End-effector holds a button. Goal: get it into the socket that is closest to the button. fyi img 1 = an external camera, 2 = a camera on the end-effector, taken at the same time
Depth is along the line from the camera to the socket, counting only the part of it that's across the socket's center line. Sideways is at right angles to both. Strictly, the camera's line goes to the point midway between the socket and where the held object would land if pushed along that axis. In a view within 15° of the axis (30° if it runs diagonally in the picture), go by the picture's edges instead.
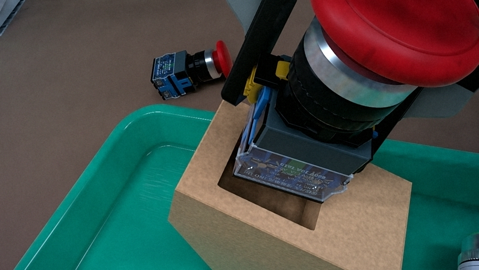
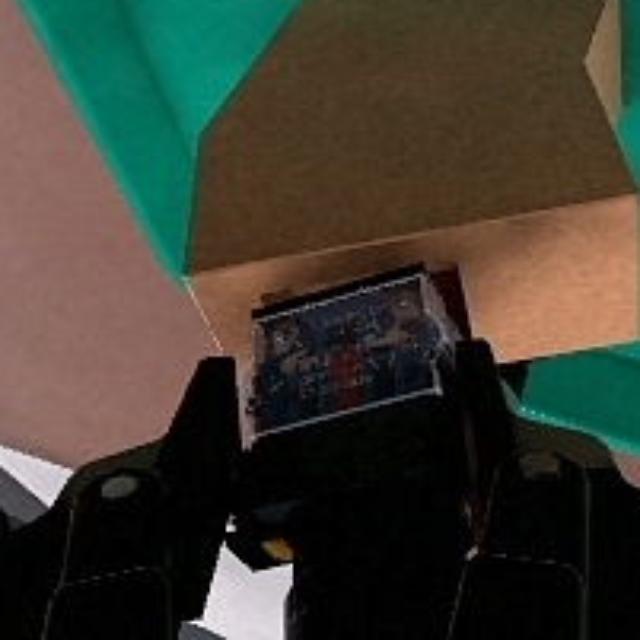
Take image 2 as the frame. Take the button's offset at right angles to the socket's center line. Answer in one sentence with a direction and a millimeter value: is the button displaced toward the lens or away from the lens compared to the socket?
It is displaced 5.1 mm toward the lens.

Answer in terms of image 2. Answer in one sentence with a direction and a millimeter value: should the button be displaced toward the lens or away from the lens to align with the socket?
It should be displaced 5.1 mm away from the lens.

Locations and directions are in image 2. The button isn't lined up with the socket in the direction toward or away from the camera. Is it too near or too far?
Too near

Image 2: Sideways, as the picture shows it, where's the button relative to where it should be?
Too far left

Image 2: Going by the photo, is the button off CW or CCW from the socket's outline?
It's off 9.2° CCW.

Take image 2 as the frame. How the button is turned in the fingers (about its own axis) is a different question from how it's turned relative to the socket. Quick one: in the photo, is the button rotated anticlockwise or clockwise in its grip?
It's rotated anticlockwise in its grip.

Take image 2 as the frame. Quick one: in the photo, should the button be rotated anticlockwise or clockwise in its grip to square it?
It should be rotated clockwise in its grip.

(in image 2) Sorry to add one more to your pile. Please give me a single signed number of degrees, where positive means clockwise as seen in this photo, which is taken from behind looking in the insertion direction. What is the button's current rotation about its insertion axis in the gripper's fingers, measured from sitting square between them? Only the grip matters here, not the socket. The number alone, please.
-16.4
